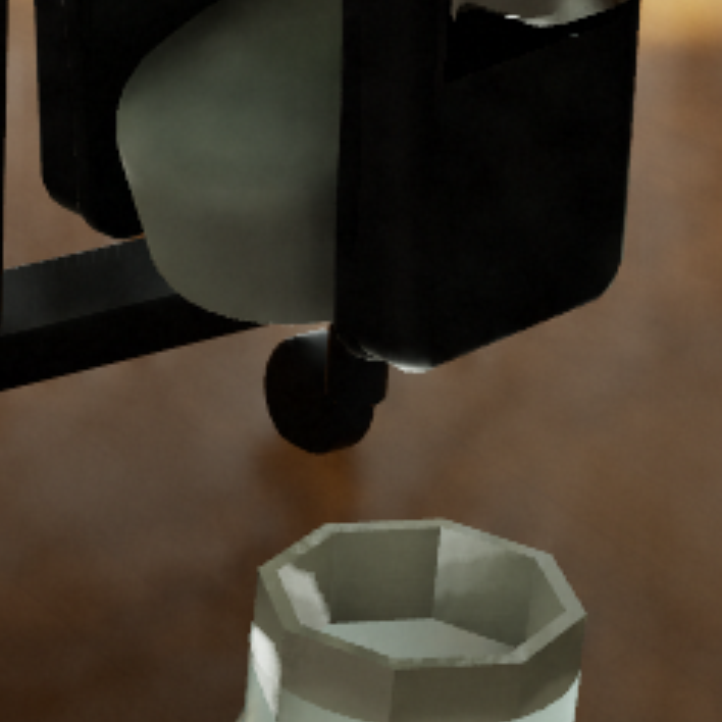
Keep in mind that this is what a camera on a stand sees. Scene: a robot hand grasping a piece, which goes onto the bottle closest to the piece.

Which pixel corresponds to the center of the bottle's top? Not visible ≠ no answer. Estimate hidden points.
(419, 589)

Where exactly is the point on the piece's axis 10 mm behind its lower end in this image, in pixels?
(315, 87)

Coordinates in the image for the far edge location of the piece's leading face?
(342, 81)

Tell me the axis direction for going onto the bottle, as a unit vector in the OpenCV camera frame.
[0.01, 0.87, 0.50]

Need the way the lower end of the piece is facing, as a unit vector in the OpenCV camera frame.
[0.32, 0.69, 0.65]

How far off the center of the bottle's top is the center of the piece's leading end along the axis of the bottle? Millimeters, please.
28.2 mm

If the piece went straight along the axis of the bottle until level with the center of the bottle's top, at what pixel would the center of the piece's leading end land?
(318, 536)

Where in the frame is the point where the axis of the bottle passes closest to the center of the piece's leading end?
(452, 242)

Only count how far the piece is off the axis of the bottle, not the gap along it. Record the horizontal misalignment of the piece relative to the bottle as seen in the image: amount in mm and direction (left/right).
8.0 mm left

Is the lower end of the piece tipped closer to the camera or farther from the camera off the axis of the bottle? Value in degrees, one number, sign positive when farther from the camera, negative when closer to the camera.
16

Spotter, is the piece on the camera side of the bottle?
No

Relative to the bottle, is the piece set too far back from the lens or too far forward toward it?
Too far back from the lens, 7.6 mm.

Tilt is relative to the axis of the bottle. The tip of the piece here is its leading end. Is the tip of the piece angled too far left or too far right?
Too far right

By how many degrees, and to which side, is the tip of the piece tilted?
15° to the right

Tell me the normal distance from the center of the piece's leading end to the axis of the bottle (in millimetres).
11.1 mm
